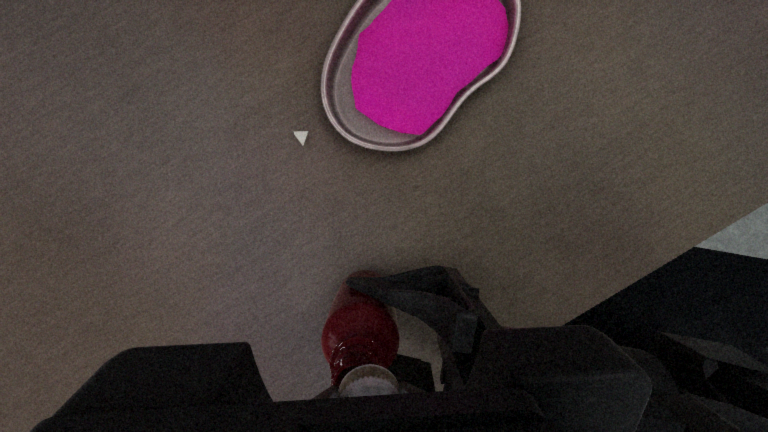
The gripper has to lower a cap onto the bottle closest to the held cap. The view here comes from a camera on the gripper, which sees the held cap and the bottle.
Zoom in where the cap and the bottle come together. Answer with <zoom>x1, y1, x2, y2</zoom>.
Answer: <zoom>290, 292, 430, 432</zoom>
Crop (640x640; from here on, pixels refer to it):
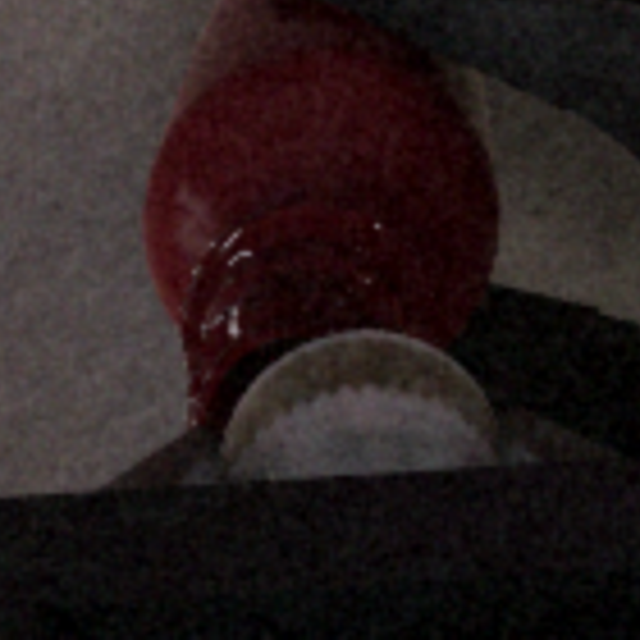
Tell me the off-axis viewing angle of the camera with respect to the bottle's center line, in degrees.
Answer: 34 degrees
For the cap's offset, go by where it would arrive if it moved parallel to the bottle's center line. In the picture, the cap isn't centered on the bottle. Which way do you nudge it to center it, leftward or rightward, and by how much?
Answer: Leftward, 7.0 mm
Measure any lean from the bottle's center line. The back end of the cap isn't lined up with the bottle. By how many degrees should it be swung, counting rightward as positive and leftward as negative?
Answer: -3°
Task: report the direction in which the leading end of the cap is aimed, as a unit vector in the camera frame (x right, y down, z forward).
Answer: [-0.09, -0.05, 0.99]
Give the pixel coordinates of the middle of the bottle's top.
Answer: (300, 426)
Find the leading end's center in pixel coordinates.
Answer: (361, 467)
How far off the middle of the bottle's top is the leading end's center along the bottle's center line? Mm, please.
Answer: 12.0 mm
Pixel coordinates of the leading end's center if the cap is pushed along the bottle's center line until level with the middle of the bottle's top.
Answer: (363, 397)
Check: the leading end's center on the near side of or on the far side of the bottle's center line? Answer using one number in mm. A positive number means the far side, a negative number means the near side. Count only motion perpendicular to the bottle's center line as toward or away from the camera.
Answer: -3.8
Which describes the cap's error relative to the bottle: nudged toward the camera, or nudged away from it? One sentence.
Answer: It's nudged toward the camera.
